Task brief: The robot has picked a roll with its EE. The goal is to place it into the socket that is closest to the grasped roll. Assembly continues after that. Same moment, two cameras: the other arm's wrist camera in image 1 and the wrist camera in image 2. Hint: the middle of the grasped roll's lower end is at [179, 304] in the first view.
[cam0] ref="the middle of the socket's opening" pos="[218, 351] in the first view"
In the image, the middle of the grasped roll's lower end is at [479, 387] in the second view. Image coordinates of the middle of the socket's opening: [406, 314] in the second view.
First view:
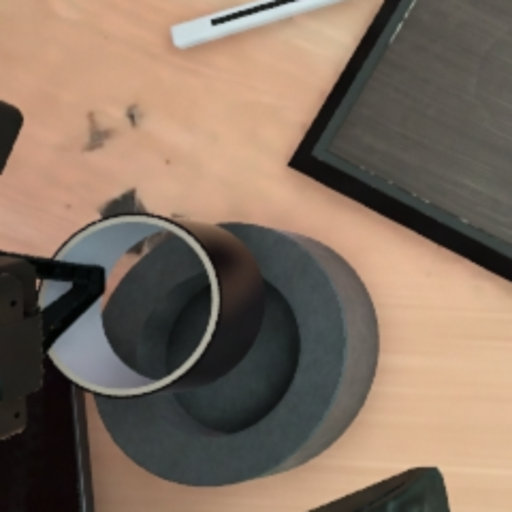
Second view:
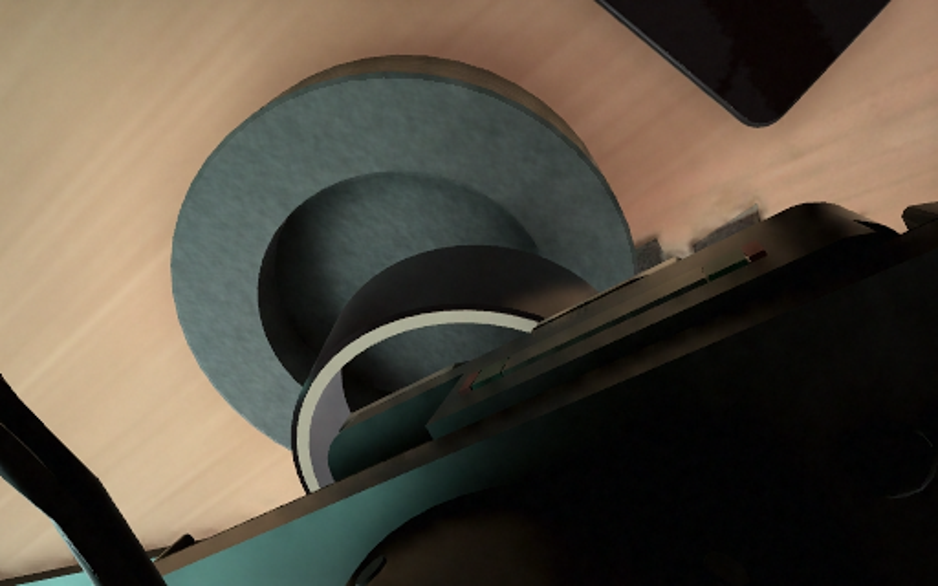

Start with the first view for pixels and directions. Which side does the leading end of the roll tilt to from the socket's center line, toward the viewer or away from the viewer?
away
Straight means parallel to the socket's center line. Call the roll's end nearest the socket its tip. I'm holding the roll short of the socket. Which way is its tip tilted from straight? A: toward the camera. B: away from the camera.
B
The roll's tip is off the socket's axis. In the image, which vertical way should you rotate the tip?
Down
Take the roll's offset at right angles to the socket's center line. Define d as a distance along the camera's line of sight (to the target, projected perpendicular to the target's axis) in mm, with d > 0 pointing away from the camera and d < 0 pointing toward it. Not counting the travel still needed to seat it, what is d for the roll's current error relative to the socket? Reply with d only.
7.9
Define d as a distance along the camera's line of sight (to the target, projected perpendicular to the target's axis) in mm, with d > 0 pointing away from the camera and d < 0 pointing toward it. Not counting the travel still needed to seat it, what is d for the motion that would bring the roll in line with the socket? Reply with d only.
-7.9
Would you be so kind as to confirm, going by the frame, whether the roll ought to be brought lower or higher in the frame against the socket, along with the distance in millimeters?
Lower, 23.2 mm
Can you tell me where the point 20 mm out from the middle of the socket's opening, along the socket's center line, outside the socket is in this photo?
[186, 352]
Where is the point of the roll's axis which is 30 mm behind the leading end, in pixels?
[128, 304]
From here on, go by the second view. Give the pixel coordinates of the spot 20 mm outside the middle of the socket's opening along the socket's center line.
[398, 352]
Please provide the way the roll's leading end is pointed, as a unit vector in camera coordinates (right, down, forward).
[0.07, -0.47, 0.88]
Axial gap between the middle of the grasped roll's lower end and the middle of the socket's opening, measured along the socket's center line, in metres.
0.0188 m
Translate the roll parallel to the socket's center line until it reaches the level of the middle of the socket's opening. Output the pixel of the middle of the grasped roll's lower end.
[478, 349]
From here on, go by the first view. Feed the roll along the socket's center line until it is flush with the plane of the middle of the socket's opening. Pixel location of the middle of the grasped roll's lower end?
[208, 306]
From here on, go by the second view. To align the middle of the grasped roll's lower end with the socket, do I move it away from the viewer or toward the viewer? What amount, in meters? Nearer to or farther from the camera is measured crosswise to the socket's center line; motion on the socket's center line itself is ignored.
toward, 0.0101 m
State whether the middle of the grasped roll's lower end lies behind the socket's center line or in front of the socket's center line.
behind
